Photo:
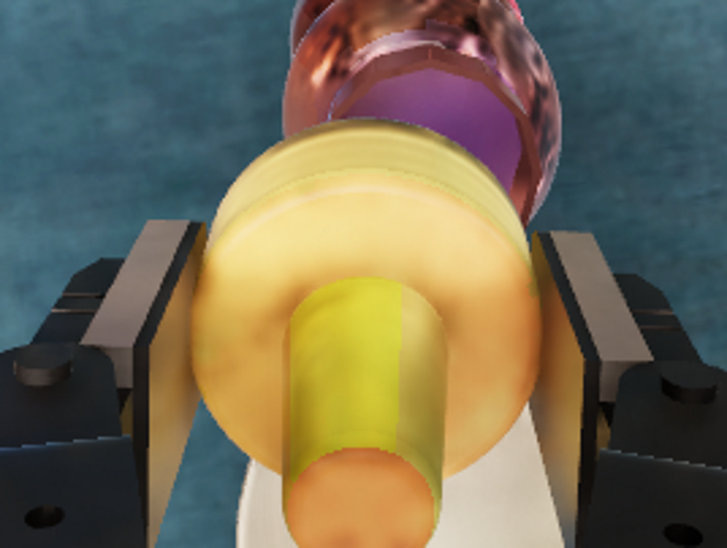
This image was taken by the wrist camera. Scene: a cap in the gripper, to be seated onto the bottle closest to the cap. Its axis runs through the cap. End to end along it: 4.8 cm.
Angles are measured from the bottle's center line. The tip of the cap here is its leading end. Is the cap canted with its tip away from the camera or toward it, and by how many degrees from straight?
Tip toward the camera, 8°

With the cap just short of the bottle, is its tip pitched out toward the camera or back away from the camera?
Out toward the camera

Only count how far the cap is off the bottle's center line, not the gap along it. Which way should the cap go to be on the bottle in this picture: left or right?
right

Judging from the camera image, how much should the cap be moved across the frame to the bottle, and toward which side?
9.4 mm toward the right

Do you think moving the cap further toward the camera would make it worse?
No
